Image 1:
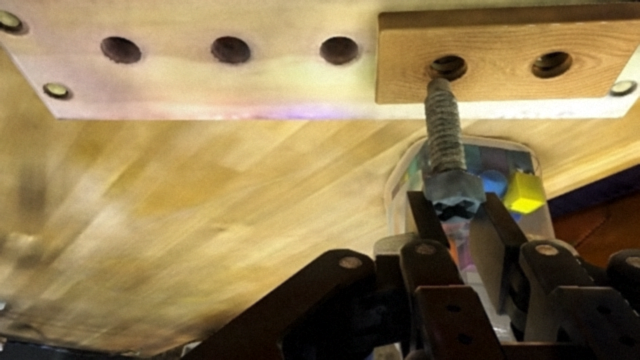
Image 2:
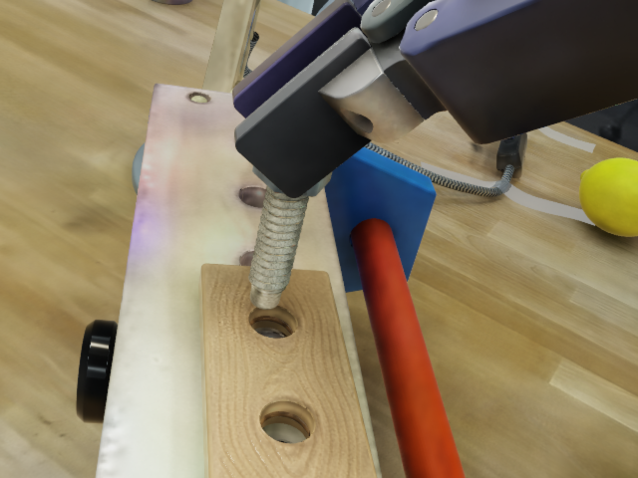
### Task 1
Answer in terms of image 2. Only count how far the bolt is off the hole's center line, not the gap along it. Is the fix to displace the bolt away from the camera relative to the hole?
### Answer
No
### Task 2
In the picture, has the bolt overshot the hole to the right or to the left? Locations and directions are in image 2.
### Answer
It has overshot to the left.
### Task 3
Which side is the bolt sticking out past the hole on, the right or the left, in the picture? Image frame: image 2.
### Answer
left
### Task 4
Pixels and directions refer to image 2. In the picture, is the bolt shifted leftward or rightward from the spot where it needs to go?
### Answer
It's shifted leftward.
